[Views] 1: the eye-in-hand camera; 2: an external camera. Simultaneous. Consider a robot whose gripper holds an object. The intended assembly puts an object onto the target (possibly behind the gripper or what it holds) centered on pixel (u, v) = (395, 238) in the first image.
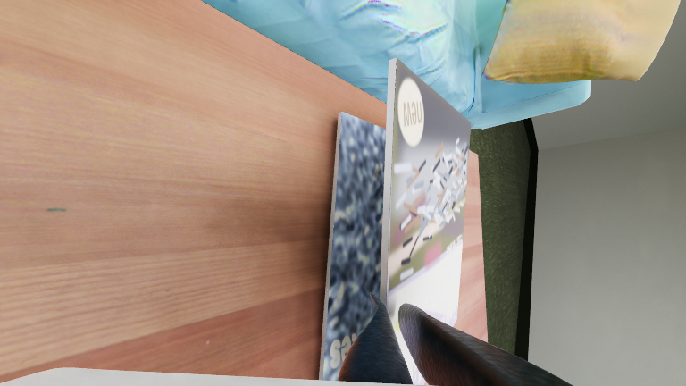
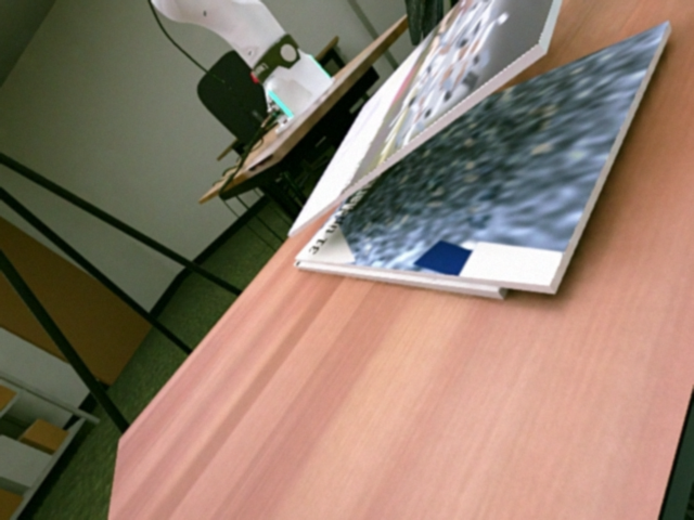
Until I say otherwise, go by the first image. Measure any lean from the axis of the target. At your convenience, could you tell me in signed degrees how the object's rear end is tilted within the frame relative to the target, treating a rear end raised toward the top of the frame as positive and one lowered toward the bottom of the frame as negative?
-7°
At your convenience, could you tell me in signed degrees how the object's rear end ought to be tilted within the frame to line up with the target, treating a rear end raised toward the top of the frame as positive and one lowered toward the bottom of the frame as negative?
+7°
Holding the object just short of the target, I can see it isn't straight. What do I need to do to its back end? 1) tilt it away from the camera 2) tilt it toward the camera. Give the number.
2
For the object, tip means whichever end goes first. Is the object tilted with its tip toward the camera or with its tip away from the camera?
It's tilted 9° with its tip toward the camera.
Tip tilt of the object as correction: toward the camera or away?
As correction, the tip should be tilted 9° away from the camera.
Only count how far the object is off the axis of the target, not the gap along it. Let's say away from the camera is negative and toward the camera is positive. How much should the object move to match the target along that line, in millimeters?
-20.0 mm
